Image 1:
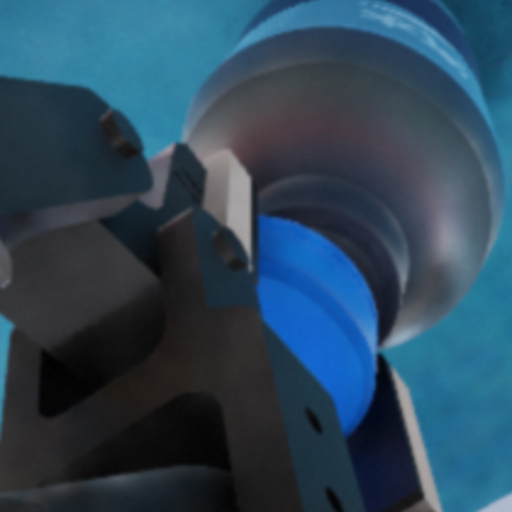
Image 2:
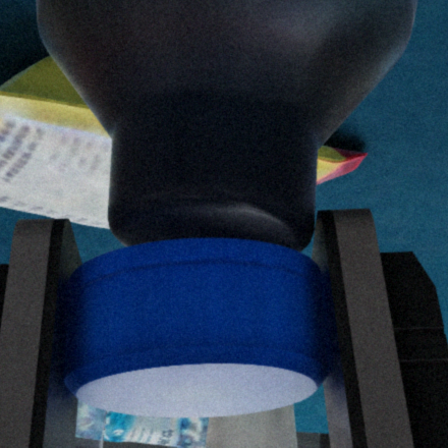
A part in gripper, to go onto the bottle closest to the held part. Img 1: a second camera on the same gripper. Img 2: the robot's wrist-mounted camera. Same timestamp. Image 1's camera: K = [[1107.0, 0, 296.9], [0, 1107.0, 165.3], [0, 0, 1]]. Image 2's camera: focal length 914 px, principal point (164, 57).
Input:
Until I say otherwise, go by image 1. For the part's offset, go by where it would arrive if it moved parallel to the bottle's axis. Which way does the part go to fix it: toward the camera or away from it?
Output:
Toward the camera, 3.0 mm.

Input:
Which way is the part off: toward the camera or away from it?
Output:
Away from the camera, 3.0 mm.

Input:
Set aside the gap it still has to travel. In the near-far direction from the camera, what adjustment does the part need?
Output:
Move it nearer the camera.

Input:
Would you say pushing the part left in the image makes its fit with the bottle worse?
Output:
Yes

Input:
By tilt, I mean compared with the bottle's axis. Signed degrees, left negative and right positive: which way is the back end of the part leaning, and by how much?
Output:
+4.2°

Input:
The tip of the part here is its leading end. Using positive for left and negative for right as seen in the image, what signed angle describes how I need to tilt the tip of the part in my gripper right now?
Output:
-4.2°

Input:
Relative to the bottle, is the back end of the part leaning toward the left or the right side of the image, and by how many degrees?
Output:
Toward the right side, 4.2 degrees

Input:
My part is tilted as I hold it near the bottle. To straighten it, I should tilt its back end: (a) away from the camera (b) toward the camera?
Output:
b

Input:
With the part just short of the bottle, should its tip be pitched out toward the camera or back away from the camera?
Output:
Back away from the camera
